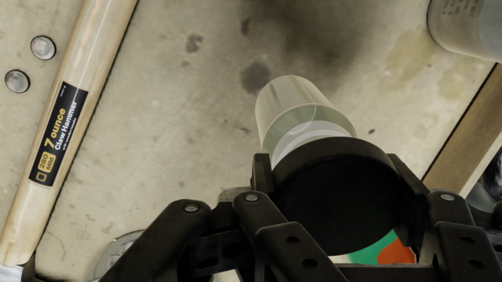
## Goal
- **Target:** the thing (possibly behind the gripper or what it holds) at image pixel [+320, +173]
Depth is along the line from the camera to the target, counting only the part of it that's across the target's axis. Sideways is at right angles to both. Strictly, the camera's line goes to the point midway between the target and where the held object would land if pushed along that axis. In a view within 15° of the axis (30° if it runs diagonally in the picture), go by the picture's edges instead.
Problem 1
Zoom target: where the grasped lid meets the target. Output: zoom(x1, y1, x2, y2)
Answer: zoom(210, 50, 440, 280)
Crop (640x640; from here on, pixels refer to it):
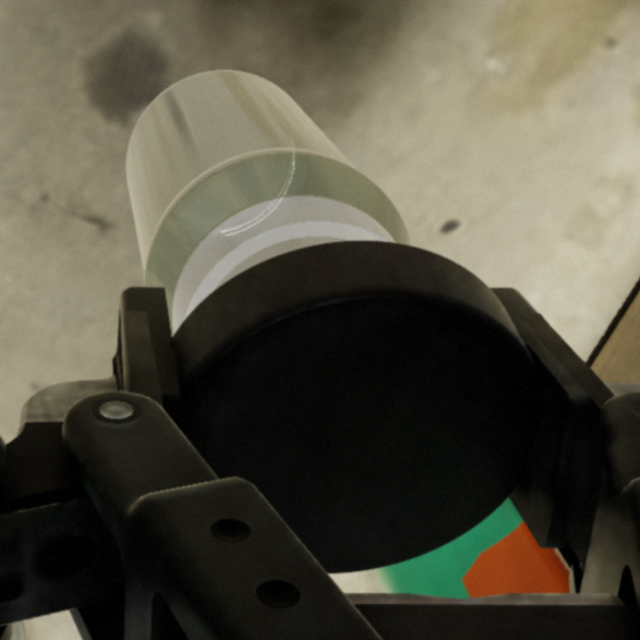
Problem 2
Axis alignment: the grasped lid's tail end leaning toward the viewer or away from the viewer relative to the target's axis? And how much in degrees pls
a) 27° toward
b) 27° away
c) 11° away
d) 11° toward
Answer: c
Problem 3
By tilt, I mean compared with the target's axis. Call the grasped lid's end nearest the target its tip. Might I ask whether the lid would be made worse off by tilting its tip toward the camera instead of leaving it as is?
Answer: Yes
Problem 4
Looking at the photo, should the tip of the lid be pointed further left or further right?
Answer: It should be pointed further left.
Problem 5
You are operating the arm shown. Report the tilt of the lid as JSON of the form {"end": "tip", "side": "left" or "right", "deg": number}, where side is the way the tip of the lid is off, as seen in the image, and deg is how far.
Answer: {"end": "tip", "side": "right", "deg": 6}
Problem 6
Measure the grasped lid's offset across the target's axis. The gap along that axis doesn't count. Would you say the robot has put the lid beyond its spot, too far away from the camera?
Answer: No
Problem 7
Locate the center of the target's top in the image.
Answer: (308, 342)
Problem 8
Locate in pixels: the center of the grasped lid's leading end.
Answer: (334, 390)
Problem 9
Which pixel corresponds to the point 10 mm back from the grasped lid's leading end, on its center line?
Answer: (350, 441)
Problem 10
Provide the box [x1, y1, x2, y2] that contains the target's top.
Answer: [180, 221, 435, 453]
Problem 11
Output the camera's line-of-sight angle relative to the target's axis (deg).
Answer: 29
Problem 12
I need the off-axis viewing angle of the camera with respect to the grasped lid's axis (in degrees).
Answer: 43
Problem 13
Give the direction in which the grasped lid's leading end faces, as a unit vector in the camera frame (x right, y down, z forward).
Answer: [-0.03, -0.56, 0.83]
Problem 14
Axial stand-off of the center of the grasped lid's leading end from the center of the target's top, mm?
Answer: 21 mm
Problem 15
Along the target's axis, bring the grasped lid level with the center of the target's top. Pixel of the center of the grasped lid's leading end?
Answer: (303, 326)
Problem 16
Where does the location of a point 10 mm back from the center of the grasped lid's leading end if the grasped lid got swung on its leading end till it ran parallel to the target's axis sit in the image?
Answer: (353, 427)
